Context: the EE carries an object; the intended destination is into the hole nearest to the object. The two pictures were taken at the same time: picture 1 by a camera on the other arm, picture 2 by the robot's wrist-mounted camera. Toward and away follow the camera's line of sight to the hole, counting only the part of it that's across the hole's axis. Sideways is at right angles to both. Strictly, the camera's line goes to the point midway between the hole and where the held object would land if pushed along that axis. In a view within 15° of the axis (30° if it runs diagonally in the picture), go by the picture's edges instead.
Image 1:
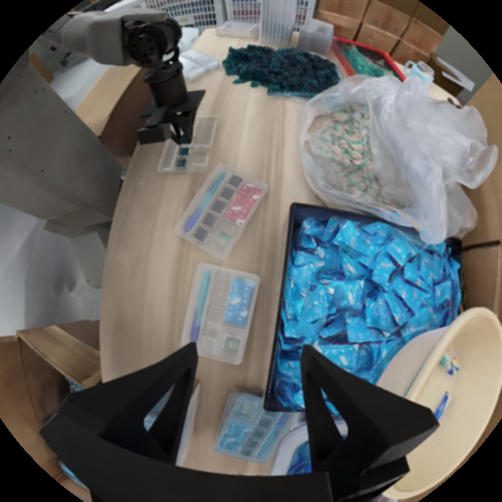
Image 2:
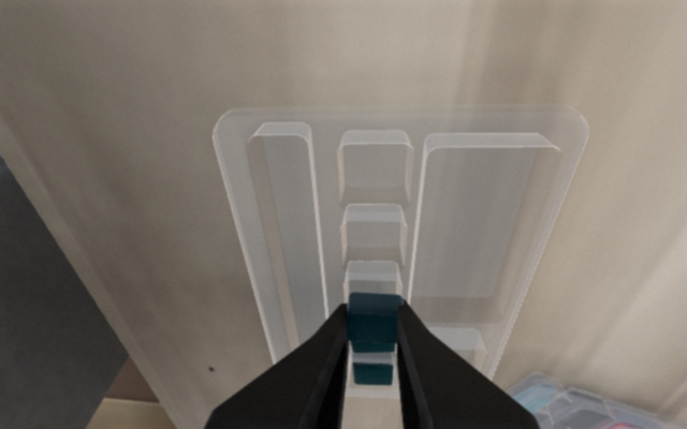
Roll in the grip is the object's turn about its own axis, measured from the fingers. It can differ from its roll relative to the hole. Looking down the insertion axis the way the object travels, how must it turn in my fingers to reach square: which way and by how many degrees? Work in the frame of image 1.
Counterclockwise, 5.6 degrees
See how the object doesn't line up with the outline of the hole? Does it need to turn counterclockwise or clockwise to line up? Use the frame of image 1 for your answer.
counterclockwise
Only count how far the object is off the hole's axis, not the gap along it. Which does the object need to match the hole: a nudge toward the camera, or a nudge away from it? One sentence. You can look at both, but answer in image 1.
It needs a nudge away from the camera.
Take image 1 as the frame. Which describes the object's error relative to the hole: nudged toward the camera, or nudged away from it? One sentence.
It's nudged toward the camera.
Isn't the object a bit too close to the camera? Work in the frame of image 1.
Yes
